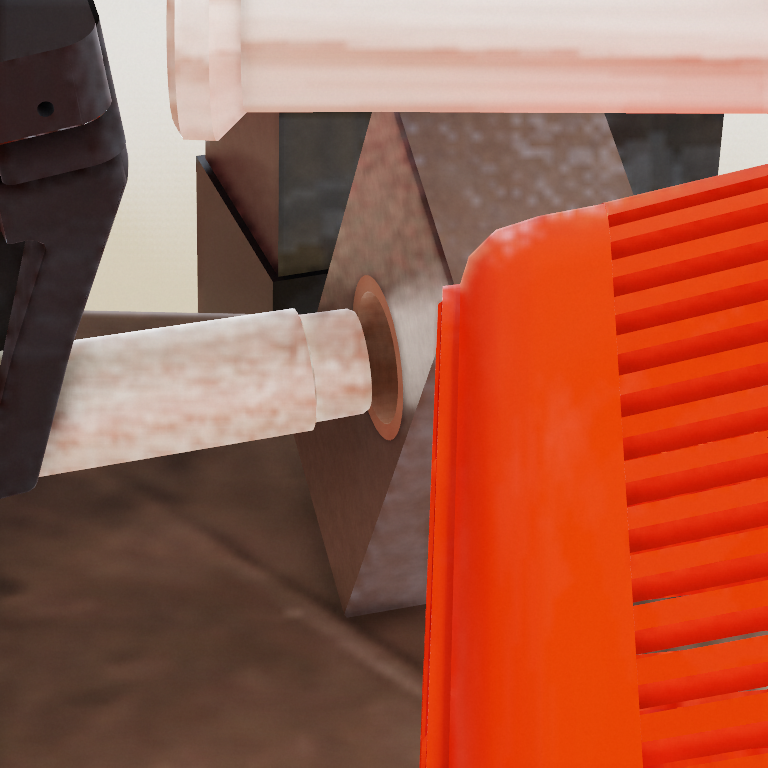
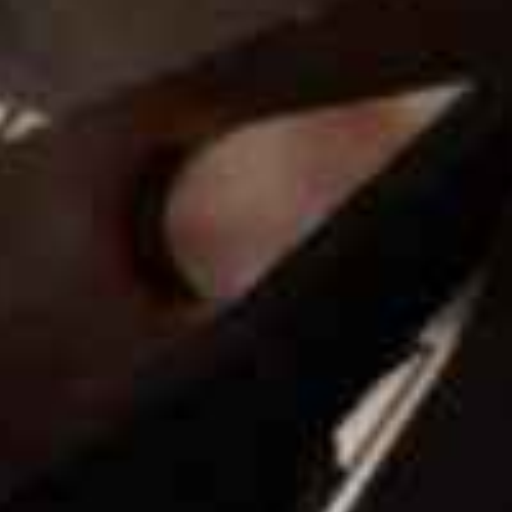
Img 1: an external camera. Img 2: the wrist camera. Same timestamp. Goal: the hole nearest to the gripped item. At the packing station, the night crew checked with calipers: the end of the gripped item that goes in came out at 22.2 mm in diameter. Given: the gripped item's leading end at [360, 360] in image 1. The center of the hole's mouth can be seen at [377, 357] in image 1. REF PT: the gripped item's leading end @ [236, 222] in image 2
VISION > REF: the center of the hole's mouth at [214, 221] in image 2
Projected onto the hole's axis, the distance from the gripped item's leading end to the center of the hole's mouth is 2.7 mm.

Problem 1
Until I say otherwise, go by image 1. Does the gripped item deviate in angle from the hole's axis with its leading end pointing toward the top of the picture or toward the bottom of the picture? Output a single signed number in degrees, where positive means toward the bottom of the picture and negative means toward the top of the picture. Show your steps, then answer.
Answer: Leading end at [360, 360]
50 mm back along its center line: [84, 403]
If it were straight, that would be at [86, 401]
The difference has a component of 2.4 px toward the bottom of the picture
At about 5.7 px/mm, that's 2.4 / 5.7 = 0.4 mm
Its back end leans asin(0.4 / 50) = 0° that way
So: 0
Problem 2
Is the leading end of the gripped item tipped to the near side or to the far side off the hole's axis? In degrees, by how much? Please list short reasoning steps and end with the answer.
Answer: Leading end at [360, 360]
50 mm back along its center line: [84, 403]
If it were straight, that would be at [86, 401]
The difference has a component of 4.5 px to the far side
At about 0.96 px/mm, that's 4.5 / 0.96 = 4.7 mm
Its back end leans asin(4.7 / 50) = 5° that way, so its leading end points to the near side
So: 5° to the near side
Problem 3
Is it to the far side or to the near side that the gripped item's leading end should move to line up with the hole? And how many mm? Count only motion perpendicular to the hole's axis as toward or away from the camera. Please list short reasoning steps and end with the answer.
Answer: Image 1: leading end at [360, 360], hole at [377, 357]
Image 2: leading end at [236, 222], hole at [214, 221]
Let g be the gap along the axis, d the offset away from image 1's camera, and s the offset downward in image 1
s ≈ 0.0 mm
In image 1 it looks 3.0 mm out along the axis: 0.96 g + 0.27 d = 3.0
In image 2 it looks 2.6 mm out along the axis: 0.35 g + 0.94 d + 0.07 s = 2.6
Solving: g = 2.6 mm, d = 1.8 mm
So: 1.8 mm to the near side
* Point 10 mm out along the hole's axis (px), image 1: [323, 365]
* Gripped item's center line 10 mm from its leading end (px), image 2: [277, 221]
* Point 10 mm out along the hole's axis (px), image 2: [245, 220]
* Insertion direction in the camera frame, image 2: [-0.53, 0.14, 0.84]
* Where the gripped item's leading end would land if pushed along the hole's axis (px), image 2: [228, 222]
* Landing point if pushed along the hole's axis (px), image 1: [374, 358]
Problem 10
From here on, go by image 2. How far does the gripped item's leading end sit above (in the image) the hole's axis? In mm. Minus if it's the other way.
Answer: -0.2
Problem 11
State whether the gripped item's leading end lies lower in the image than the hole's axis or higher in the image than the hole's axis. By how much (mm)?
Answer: 0.2 mm lower
